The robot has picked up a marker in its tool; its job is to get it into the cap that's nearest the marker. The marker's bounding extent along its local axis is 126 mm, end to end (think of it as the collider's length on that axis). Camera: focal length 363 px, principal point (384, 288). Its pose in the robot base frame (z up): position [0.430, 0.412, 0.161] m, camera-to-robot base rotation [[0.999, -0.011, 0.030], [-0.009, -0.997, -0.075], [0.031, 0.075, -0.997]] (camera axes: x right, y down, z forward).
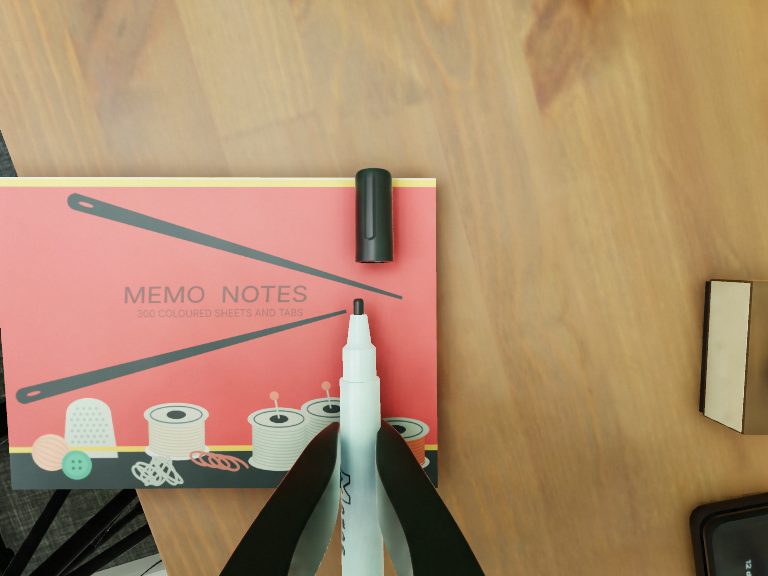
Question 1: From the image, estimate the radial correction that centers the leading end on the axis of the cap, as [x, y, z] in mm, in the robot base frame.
[6.1, -0.5, -8.2]
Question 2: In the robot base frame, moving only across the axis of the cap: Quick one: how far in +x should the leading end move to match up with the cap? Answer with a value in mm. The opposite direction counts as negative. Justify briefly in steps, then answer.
Move right ≈ 6.2 mm, along [1.00, 0.00, -0.02]
Move away from the camera ≈ 8.1 mm, along [-0.02, -0.06, -1.00]
x: 6.2 × 1.0 + 8.1 × -0.02 = 6.0 mm
=> 6.0
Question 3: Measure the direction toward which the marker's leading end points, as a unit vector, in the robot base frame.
[-0.01, 0.99, -0.11]
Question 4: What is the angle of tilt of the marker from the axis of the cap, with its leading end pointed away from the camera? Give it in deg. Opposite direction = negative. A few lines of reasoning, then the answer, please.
If it were straight, the marker would be seen about 93° from end-on
It's seen about 90° from end-on
Its back end leans 93 - 90 = 3° towards the camera, so its leading end points away from the camera
=> 3
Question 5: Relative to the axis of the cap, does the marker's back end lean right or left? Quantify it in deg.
0 degrees
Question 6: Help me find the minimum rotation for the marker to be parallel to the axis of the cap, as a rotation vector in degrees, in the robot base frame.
[3, 0, 0]
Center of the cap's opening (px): (374, 262)
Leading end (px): (358, 298)
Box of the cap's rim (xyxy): [359, 261, 390, 263]
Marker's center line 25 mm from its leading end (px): (359, 367)
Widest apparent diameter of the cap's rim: 31 px
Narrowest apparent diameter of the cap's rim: 2 px
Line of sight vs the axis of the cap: 87 degrees
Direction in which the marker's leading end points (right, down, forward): [-0.02, -1.00, 0.03]
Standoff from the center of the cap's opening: 13.6 mm
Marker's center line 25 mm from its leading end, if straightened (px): (359, 366)
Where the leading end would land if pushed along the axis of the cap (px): (358, 261)
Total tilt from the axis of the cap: 3 degrees
